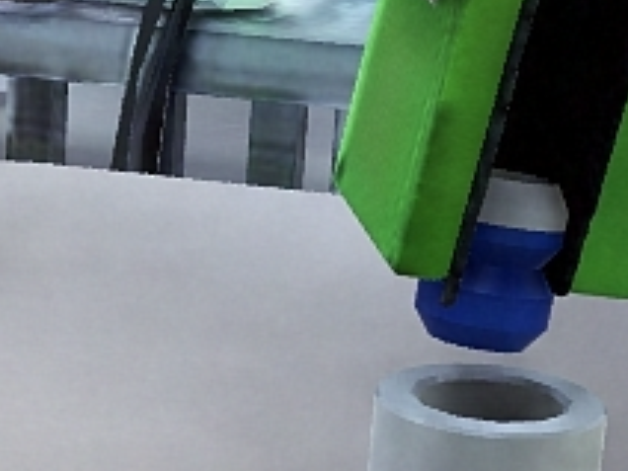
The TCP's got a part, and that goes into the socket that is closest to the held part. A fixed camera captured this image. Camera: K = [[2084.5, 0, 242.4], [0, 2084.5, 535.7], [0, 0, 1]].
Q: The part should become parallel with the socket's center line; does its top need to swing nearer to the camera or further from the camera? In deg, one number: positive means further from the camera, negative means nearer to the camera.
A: -6.0

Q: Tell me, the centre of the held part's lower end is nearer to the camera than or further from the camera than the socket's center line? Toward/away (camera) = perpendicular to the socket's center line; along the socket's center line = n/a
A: further
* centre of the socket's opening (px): (490, 396)
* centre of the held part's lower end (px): (475, 340)
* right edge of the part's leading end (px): (535, 351)
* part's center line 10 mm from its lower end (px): (495, 238)
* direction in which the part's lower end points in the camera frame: [-0.16, 0.95, 0.28]
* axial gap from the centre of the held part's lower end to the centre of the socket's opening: 4.0 mm
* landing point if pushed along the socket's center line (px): (471, 379)
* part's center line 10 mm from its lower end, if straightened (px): (486, 238)
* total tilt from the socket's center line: 7.8 deg
